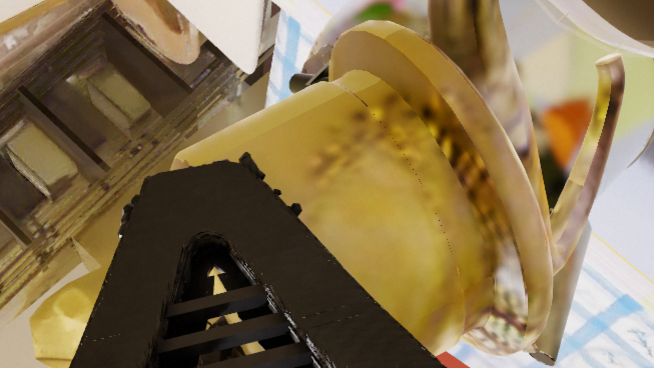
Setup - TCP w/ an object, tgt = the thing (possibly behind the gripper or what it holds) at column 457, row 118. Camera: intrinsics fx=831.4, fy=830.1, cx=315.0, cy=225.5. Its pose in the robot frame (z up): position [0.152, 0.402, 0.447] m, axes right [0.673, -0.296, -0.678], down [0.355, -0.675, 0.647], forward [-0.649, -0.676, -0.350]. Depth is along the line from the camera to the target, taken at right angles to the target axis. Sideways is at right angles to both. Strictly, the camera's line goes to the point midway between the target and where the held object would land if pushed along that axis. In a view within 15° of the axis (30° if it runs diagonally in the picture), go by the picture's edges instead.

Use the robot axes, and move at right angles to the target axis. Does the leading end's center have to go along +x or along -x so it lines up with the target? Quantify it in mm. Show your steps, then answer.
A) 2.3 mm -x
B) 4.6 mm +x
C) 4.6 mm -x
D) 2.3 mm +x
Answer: Move down in the image ≈ -6.8 mm, along [0.76, -0.65, 0.00]
Move farther from the camera ≈ -0.8 mm, along [-0.65, -0.76, 0.00]
x: -6.8 × 0.76 + -0.8 × -0.65 = -4.6 mm
Final answer: C
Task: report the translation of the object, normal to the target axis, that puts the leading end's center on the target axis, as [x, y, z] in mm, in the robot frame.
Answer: [-4.6, 5.0, 0.0]
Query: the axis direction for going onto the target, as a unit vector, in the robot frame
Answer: [0.00, 0.00, -1.00]
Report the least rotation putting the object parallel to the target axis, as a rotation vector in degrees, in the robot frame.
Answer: [7, 17, 0]
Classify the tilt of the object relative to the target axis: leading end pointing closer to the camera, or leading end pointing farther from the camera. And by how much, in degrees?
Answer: 6 degrees closer
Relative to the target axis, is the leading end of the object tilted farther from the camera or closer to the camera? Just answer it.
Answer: Closer
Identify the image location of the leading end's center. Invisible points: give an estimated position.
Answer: (444, 183)
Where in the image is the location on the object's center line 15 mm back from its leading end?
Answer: (373, 220)
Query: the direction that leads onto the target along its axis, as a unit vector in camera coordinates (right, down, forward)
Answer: [0.68, -0.65, 0.35]
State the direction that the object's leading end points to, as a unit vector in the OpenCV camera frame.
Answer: [0.87, -0.44, 0.22]
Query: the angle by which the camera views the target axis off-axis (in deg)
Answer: 57
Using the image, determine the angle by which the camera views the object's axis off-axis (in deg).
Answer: 68
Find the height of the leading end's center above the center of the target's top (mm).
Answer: 11.2
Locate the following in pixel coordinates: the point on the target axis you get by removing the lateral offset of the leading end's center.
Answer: (419, 155)
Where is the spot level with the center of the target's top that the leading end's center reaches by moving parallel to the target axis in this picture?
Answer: (482, 145)
